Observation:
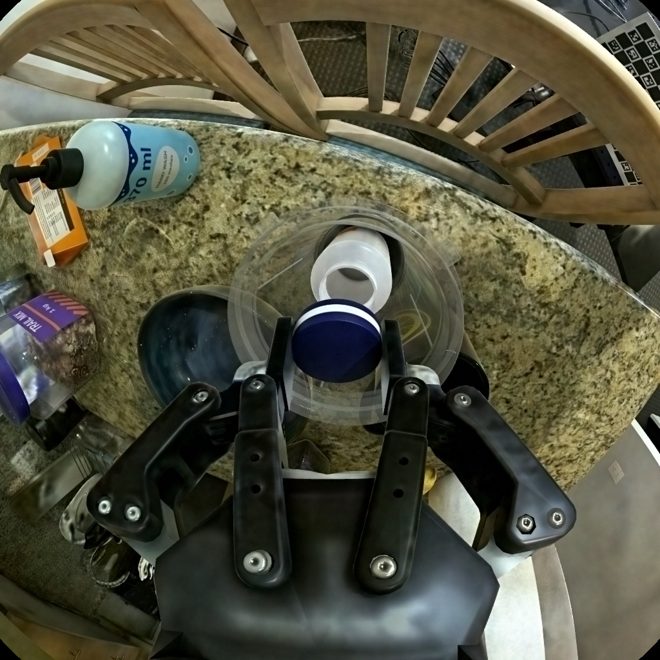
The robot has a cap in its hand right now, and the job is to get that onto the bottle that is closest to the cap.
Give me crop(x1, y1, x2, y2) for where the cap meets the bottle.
crop(240, 220, 440, 420)
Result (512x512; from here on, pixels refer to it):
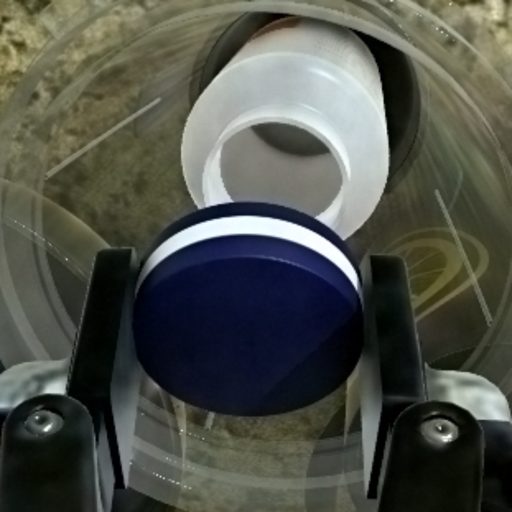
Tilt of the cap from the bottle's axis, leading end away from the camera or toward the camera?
toward
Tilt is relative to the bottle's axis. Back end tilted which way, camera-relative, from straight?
Away from the camera.
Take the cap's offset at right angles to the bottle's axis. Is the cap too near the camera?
No
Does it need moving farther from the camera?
No.
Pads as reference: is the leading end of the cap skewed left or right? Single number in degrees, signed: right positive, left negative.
1
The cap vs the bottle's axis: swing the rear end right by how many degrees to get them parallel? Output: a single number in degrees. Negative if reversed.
-10
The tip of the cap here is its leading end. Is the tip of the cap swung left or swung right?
It's swung left.
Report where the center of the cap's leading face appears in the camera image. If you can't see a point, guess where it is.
[249, 290]
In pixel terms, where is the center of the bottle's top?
[275, 188]
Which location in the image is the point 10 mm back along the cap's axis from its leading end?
[247, 330]
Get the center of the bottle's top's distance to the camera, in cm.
17.0 cm
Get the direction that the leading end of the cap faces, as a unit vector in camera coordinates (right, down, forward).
[0.05, -0.67, 0.74]
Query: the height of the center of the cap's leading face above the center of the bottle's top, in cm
3.4 cm
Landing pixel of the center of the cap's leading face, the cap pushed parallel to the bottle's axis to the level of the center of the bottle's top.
[270, 220]
